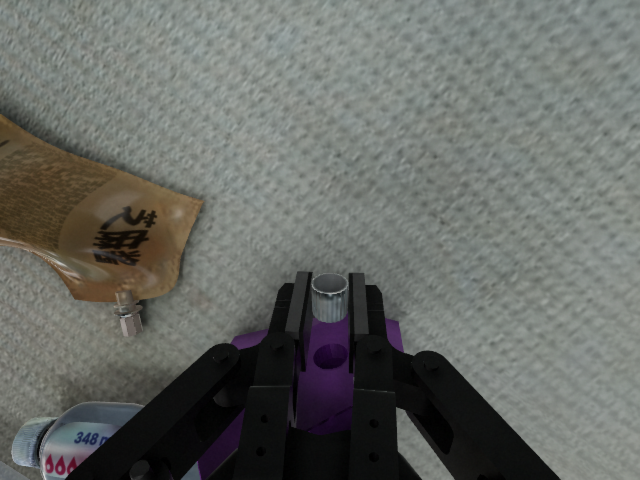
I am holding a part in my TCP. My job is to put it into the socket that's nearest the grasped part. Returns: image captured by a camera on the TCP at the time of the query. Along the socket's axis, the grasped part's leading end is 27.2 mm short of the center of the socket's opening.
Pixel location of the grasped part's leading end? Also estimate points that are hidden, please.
(329, 312)
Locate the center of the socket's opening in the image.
(330, 355)
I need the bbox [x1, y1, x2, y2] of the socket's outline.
[313, 343, 347, 369]
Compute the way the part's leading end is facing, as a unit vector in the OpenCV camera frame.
[0.02, 0.88, 0.47]
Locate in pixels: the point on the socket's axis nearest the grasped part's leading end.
(319, 310)
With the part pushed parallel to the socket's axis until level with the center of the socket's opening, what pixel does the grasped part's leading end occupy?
(340, 358)
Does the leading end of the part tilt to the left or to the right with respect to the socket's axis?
left
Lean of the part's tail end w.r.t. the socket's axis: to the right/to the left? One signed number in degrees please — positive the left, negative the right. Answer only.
-10
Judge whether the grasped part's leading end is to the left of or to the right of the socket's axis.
right
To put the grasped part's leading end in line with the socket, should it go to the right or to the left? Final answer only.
left
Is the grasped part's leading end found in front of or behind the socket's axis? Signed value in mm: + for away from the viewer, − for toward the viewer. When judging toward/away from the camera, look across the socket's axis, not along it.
-3.4
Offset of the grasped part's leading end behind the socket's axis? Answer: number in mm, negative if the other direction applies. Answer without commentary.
-3.4
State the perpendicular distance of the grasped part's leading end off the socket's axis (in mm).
5.4
